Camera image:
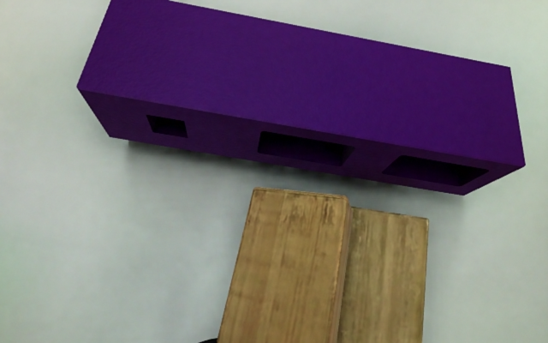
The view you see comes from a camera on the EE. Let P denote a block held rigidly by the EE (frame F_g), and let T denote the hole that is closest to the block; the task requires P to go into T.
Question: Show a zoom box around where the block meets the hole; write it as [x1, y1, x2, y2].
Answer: [140, 23, 460, 343]
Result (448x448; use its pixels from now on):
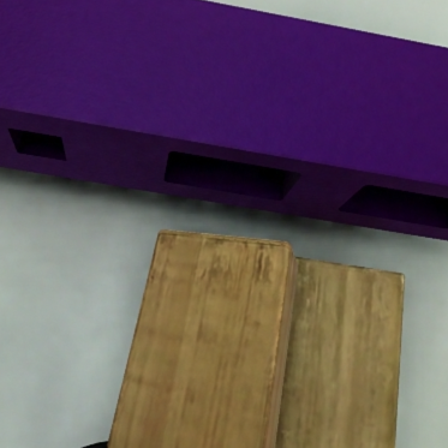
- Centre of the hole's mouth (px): (229, 177)
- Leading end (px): (229, 245)
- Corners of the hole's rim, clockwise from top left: (169, 150), (303, 173), (281, 201), (163, 181)
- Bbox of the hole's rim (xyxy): [163, 150, 303, 201]
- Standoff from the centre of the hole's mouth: 17 mm
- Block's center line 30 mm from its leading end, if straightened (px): (216, 386)
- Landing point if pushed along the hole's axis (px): (236, 179)

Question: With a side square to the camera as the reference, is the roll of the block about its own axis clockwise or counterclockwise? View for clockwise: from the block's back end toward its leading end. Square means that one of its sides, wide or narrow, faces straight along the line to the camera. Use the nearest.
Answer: Counterclockwise

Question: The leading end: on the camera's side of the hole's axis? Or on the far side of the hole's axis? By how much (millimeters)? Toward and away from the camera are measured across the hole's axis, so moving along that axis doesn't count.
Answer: 0 mm

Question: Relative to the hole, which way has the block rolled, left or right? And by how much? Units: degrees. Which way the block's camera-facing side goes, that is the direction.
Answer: Left, 24 degrees

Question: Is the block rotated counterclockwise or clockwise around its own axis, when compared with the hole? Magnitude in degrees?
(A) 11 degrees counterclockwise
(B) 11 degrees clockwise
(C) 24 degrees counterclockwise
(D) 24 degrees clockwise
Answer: C
